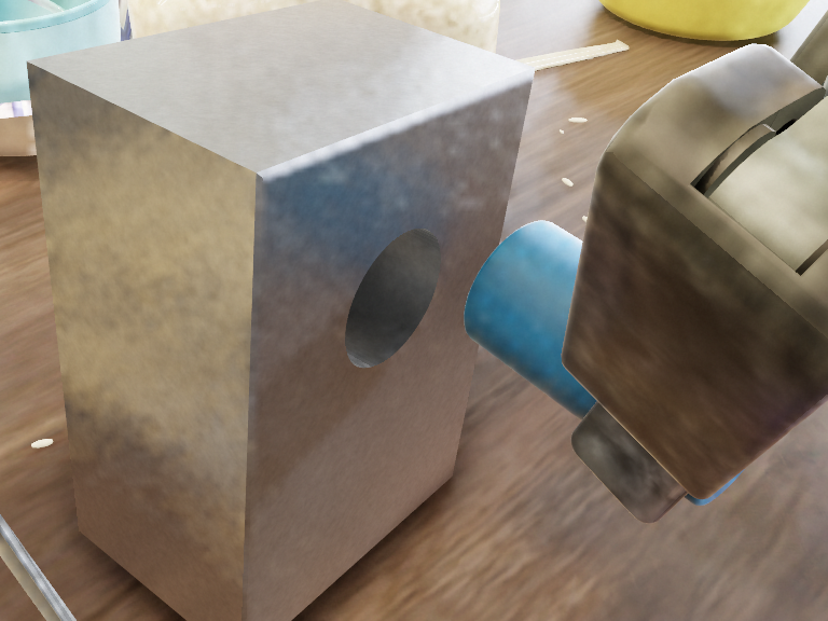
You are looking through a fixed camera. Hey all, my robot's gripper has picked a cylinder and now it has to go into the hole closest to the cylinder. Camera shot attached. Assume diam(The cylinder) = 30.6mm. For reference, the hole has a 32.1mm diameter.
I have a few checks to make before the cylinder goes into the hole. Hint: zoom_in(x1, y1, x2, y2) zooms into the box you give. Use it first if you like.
zoom_in(300, 40, 680, 420)
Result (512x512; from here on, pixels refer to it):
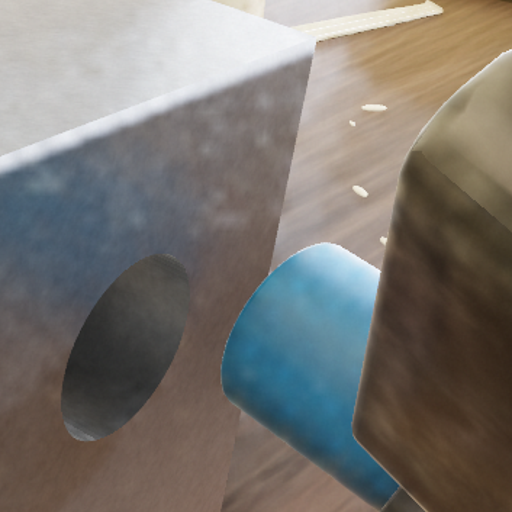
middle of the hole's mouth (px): [128, 349]
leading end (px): [284, 324]
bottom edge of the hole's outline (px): [82, 441]
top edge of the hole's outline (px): [174, 256]
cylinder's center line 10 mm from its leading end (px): [330, 356]
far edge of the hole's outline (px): [170, 366]
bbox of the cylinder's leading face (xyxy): [217, 240, 347, 402]
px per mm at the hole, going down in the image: 6.4
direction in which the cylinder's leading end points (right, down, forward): [-0.68, -0.52, 0.52]
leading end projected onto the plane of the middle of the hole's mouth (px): [208, 288]

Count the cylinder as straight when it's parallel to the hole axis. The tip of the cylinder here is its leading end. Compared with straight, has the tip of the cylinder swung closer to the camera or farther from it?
farther

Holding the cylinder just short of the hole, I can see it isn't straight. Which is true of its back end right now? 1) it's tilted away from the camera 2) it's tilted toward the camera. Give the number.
2

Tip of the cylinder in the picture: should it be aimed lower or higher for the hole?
lower

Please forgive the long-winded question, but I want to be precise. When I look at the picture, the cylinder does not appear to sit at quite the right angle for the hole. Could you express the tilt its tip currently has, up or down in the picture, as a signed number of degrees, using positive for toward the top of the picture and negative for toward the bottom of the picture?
+8°

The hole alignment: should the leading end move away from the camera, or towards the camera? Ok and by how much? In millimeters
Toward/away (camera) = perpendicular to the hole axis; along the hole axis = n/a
15.9 mm towards

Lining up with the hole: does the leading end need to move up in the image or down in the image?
down

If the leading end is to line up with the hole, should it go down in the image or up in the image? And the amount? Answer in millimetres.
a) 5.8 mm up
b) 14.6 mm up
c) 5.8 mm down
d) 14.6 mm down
d
